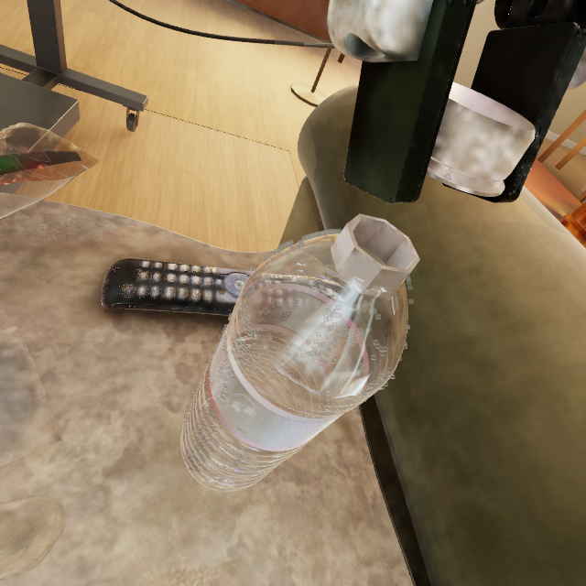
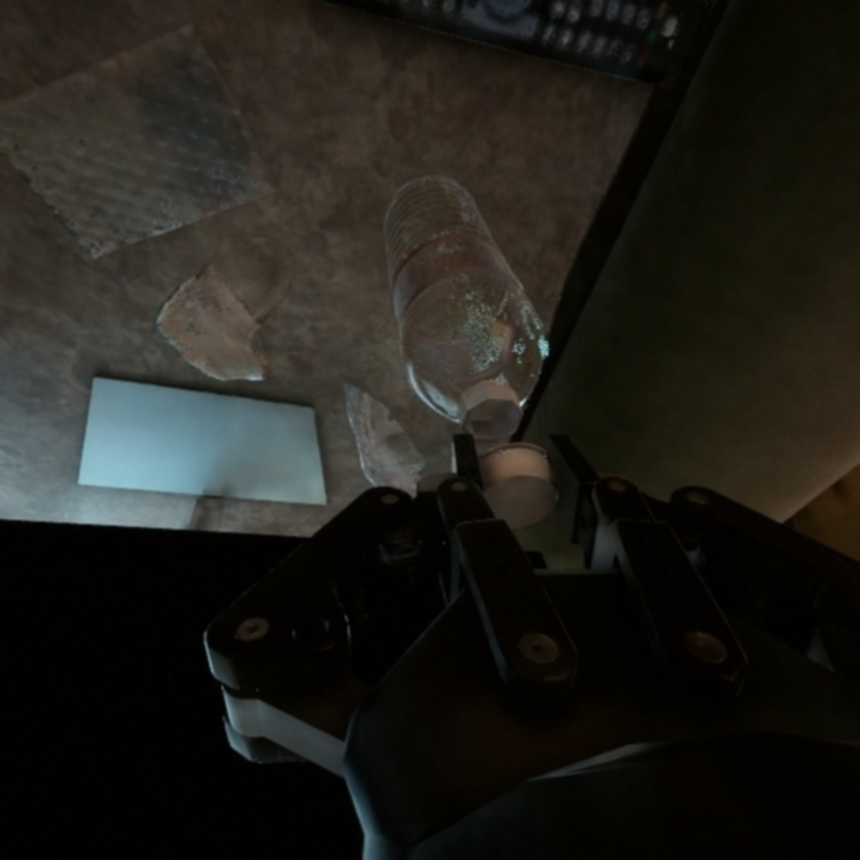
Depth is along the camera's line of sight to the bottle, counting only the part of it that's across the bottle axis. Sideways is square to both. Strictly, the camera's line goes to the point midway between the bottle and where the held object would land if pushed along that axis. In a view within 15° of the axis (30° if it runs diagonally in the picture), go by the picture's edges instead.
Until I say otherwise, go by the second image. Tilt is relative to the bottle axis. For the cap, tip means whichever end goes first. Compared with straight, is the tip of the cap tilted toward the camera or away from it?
The tip is tilted 5.8° away from the camera.
